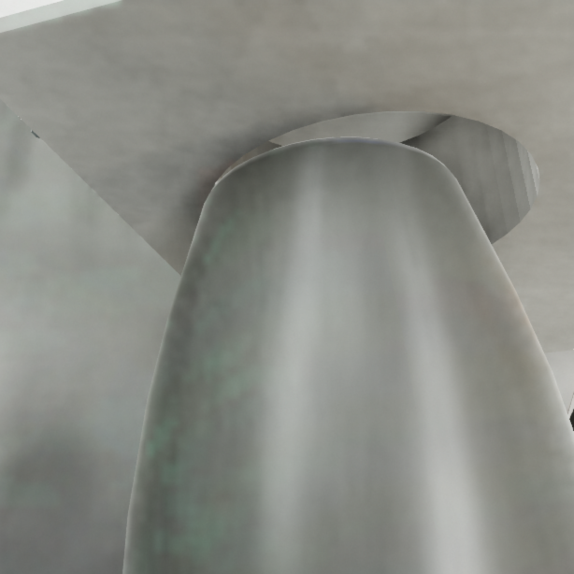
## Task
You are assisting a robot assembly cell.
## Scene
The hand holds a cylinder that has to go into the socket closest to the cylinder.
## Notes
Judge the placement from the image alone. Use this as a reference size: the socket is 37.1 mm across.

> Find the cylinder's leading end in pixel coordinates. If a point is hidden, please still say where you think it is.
(328, 198)
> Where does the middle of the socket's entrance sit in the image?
(367, 216)
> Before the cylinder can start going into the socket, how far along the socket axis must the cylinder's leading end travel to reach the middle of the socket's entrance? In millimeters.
2 mm
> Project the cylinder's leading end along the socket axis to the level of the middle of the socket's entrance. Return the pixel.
(327, 177)
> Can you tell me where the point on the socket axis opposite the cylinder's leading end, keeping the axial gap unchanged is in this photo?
(369, 235)
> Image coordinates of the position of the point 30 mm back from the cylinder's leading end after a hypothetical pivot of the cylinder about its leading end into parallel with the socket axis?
(351, 508)
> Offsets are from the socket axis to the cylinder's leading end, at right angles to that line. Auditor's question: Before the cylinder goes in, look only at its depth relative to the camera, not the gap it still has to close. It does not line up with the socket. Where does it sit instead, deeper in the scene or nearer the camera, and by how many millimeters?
Nearer the camera, 9 mm
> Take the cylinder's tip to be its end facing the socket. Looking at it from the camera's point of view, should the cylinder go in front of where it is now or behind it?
behind
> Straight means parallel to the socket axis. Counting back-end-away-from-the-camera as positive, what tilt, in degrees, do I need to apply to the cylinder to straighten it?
-3 degrees
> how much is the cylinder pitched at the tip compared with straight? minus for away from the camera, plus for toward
+3°
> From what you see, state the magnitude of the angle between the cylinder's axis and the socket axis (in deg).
3 degrees
